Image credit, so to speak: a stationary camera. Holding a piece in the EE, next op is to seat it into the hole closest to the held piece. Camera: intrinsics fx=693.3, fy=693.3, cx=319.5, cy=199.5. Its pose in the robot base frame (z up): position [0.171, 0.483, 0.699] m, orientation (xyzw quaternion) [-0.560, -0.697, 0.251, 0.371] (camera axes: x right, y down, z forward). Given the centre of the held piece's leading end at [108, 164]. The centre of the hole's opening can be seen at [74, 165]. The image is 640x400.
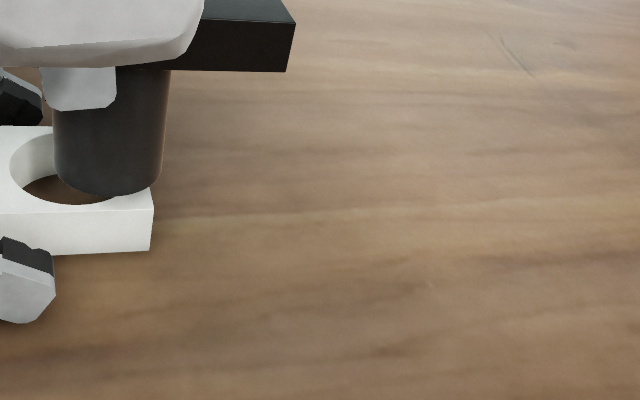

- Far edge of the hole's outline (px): [77, 131]
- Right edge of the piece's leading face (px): [161, 166]
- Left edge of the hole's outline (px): [9, 162]
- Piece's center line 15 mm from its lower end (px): [110, 128]
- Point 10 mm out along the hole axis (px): [75, 142]
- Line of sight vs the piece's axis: 52 degrees
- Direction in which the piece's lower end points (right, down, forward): [-0.22, 0.76, 0.61]
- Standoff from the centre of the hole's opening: 0.14 cm
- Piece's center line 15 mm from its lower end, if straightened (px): [111, 128]
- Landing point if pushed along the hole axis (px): [108, 167]
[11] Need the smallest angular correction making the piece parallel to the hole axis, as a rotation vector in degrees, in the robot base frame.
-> [-1, -1, 0]
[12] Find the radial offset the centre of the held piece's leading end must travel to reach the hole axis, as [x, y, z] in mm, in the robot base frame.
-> [3.8, -10.5, 0.0]
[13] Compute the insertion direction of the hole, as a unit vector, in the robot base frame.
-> [0.00, 0.00, -1.00]
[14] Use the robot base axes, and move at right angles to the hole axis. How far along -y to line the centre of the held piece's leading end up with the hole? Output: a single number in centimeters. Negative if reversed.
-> 1.05
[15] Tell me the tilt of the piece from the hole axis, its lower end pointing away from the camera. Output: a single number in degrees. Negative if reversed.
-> 1
